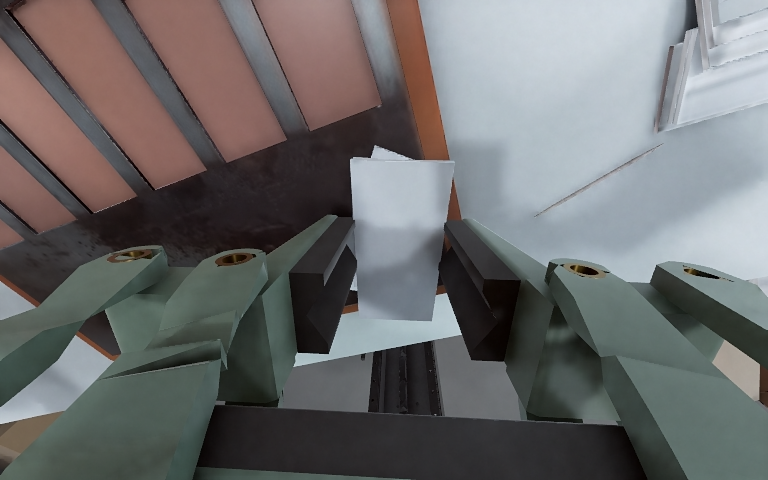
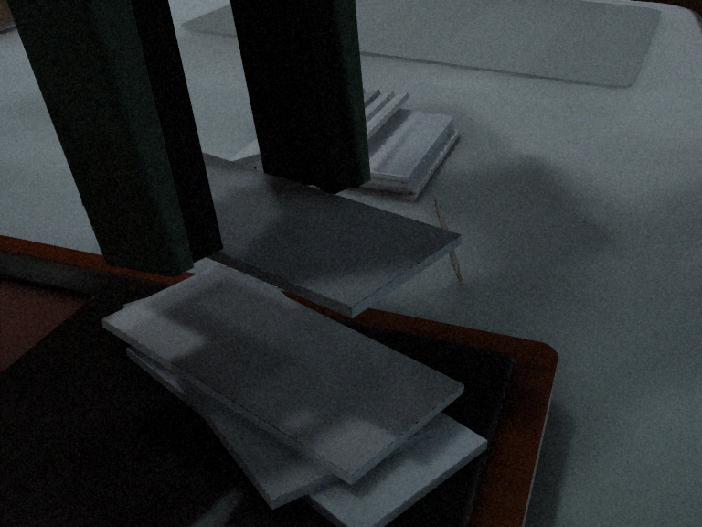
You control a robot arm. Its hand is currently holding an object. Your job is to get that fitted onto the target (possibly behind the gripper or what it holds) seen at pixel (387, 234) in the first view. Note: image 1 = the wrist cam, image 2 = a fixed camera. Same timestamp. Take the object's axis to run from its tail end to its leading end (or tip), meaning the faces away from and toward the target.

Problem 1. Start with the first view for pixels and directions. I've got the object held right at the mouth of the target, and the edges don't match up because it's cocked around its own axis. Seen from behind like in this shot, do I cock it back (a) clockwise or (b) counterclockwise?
a
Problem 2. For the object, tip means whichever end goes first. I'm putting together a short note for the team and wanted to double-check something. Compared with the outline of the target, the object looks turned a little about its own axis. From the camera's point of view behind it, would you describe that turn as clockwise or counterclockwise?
Counterclockwise
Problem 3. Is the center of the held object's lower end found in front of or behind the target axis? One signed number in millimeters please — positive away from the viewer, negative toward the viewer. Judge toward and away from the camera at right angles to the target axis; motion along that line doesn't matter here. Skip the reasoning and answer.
-7
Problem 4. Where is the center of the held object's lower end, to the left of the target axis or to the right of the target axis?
Right
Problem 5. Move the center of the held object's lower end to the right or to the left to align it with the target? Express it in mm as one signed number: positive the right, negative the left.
-5
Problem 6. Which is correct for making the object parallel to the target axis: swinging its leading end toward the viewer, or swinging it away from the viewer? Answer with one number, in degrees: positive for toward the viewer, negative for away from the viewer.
+1
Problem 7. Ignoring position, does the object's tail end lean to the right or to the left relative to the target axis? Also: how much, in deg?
0°
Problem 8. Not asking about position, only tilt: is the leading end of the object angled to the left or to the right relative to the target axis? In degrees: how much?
0°
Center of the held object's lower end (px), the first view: [398, 252]
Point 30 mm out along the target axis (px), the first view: [384, 270]
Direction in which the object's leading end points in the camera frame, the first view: [0.04, -0.50, 0.86]
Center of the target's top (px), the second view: [273, 349]
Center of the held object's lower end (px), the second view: [262, 224]
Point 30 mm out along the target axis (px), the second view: [268, 224]
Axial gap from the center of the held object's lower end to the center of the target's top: 26 mm
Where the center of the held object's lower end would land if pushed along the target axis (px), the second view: [266, 327]
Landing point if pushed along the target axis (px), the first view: [398, 223]
